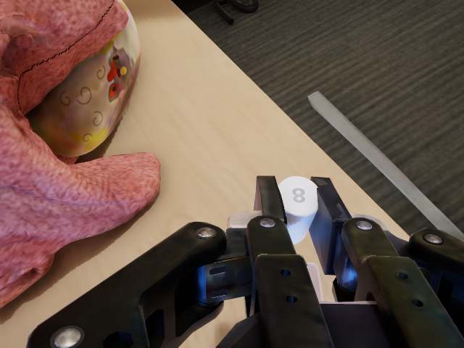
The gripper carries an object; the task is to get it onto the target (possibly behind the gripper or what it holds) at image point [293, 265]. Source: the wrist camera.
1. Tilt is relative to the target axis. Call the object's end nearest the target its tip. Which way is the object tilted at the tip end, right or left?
Left

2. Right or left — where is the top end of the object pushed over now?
It is pushed over to the right.

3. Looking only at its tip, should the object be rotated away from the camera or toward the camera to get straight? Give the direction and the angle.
Toward the camera, 5°

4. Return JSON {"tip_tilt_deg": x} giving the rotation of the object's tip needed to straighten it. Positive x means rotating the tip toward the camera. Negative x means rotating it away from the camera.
{"tip_tilt_deg": 5}

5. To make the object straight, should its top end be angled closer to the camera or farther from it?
It should be angled farther from the camera.

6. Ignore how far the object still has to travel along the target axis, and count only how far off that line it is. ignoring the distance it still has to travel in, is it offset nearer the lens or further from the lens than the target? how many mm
further from the lens, 5 mm

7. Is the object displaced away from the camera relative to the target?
Yes
